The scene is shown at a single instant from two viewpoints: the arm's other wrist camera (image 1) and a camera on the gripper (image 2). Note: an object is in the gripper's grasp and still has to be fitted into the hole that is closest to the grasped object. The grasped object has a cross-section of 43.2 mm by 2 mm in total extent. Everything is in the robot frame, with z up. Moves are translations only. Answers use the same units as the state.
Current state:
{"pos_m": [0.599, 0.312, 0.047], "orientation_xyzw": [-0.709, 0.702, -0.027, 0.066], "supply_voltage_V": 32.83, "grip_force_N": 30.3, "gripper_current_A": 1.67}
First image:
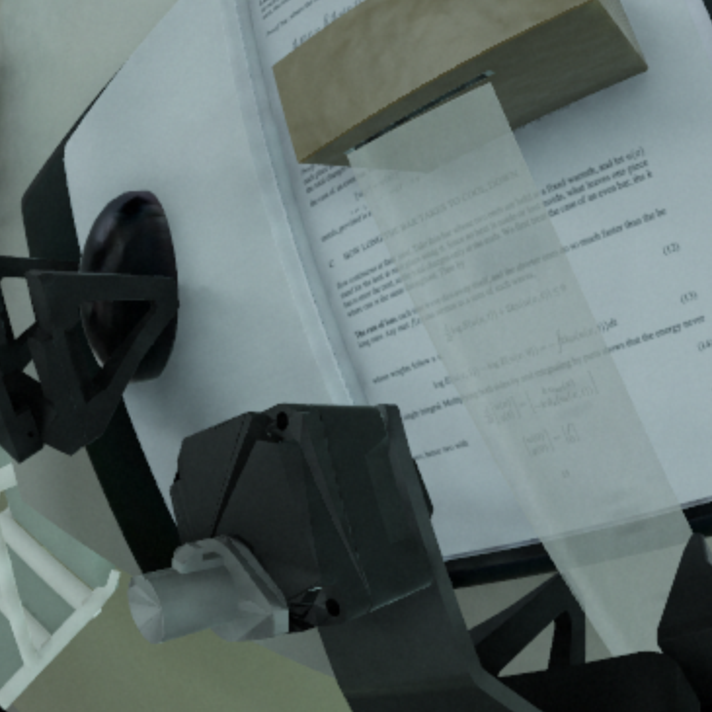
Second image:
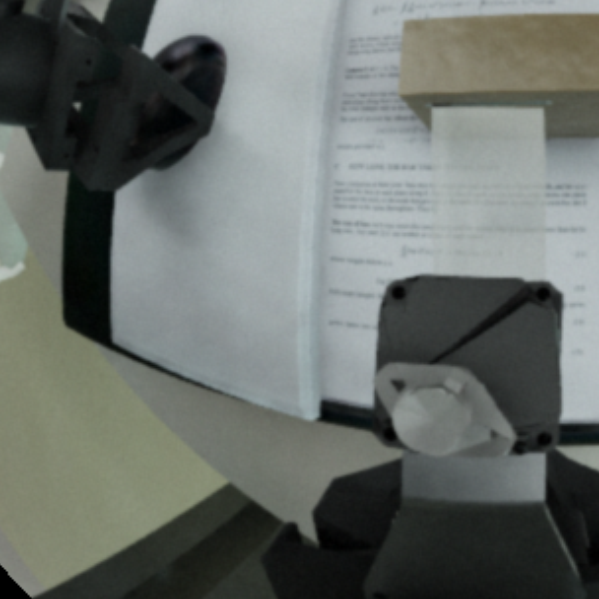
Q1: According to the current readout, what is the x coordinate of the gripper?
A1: 0.599 m
